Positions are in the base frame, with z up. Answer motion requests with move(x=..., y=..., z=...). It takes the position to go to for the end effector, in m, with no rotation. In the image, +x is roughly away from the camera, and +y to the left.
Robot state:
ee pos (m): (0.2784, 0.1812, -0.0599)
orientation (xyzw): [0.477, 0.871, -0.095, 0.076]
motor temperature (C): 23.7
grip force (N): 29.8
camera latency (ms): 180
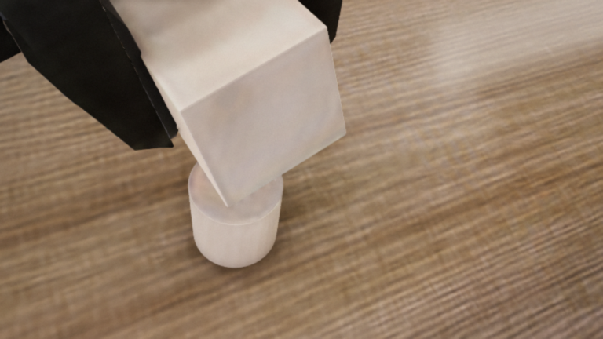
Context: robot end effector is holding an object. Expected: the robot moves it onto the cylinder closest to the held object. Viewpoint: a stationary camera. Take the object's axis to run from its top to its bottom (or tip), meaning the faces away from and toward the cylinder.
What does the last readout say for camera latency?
180 ms

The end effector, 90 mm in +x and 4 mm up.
move(x=0.3684, y=0.1812, z=-0.0559)
